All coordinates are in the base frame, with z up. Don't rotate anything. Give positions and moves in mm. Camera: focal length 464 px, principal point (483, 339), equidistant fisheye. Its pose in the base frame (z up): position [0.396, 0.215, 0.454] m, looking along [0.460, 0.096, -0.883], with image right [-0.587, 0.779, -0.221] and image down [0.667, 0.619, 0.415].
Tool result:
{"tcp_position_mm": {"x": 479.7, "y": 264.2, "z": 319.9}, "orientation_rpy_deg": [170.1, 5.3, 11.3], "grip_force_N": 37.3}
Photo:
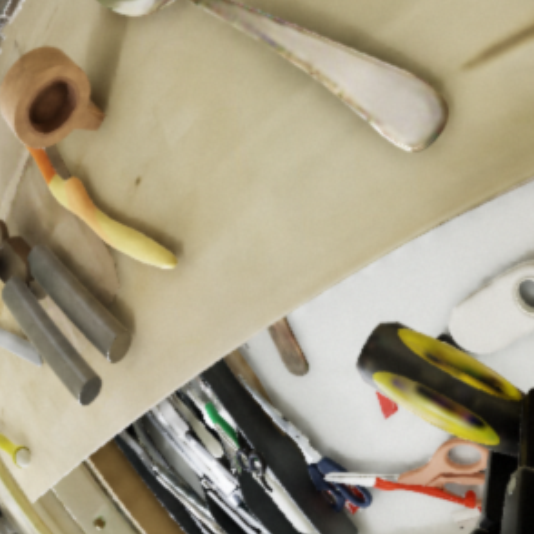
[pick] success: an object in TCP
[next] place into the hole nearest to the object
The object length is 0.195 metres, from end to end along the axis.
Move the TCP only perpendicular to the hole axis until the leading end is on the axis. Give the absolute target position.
{"x": 480.9, "y": 264.2, "z": 341.6}
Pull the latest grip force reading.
37.3 N
